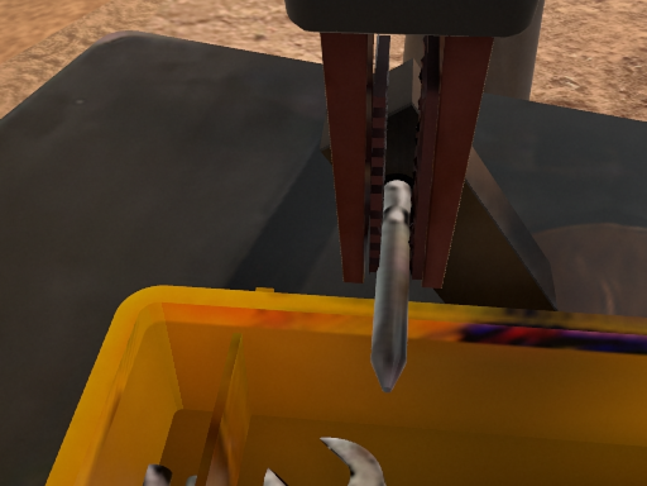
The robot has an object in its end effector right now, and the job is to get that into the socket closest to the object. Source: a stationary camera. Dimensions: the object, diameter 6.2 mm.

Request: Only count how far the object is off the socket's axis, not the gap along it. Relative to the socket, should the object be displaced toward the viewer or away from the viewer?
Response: Away from the viewer
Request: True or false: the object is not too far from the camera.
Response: True
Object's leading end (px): (397, 190)
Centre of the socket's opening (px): (396, 190)
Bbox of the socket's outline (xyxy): [374, 173, 418, 207]
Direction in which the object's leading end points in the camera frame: [0.10, -0.68, 0.72]
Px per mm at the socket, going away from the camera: 3.4
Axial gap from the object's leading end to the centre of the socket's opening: 5.2 mm
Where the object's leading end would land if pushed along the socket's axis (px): (397, 175)
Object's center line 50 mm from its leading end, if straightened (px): (389, 374)
